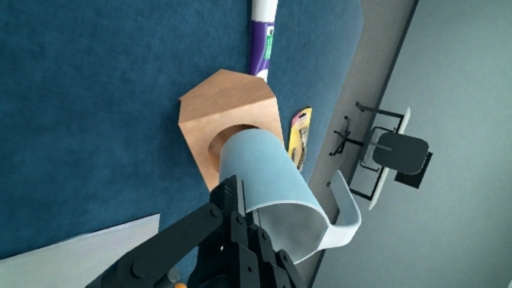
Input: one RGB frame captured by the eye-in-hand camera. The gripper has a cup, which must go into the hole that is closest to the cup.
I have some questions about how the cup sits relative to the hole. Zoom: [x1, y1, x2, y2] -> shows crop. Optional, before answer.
[120, 60, 320, 260]
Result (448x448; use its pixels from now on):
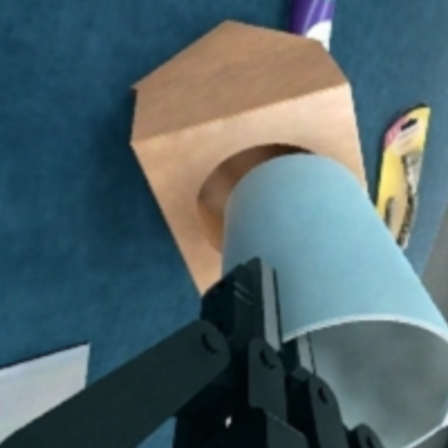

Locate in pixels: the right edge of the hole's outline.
(340, 188)

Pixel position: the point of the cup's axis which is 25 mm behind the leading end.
(304, 246)

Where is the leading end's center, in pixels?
(295, 212)

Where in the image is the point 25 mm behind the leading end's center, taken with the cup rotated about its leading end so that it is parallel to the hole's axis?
(306, 246)

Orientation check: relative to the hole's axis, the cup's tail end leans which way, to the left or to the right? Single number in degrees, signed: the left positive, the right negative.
2

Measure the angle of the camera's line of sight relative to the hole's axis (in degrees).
36

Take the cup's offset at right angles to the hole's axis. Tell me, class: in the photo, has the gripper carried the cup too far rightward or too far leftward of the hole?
It has carried it too far rightward.

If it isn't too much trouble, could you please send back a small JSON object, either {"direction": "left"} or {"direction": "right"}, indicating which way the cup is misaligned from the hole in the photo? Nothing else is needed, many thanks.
{"direction": "right"}

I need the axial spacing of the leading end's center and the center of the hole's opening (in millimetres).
10.9

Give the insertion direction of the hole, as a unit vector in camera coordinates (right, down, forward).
[-0.20, -0.54, 0.81]

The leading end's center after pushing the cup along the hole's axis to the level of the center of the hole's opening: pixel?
(291, 198)

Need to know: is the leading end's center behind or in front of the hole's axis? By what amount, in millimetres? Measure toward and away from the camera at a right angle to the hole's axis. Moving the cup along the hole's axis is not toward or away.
2.0 mm in front

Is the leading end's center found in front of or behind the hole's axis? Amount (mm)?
2.0 mm in front

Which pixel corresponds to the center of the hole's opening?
(270, 208)
